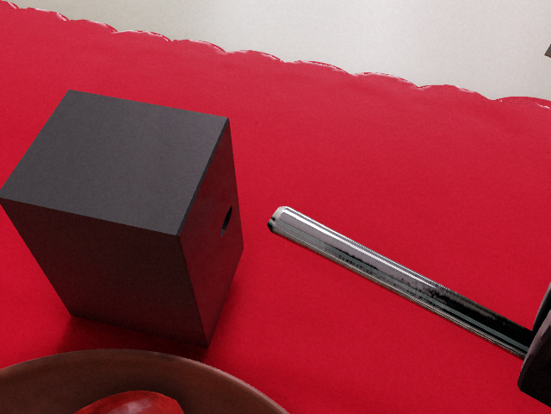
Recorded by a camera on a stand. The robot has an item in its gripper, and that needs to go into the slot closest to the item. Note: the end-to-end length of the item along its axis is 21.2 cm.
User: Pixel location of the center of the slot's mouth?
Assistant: (226, 221)
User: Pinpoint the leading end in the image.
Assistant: (273, 215)
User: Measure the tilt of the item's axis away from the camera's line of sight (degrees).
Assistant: 75°
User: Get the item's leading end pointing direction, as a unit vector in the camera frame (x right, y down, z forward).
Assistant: [-0.86, -0.44, 0.26]
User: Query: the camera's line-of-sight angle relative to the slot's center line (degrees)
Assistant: 76°
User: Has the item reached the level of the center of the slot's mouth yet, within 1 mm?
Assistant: no
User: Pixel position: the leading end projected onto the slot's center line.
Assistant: (272, 230)
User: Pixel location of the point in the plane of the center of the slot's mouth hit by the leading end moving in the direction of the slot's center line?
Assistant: (226, 206)
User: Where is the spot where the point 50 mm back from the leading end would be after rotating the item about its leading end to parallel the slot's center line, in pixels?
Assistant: (438, 249)
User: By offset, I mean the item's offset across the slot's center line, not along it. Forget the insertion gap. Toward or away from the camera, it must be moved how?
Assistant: Away from the camera
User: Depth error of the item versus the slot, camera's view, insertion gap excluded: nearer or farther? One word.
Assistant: nearer
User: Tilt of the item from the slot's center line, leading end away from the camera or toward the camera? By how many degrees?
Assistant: away, 5°
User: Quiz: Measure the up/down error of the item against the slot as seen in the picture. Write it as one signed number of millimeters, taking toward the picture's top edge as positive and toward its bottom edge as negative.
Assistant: +5 mm
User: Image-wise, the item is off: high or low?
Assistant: High
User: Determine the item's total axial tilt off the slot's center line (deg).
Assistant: 16°
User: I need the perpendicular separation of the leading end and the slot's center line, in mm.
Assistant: 6 mm
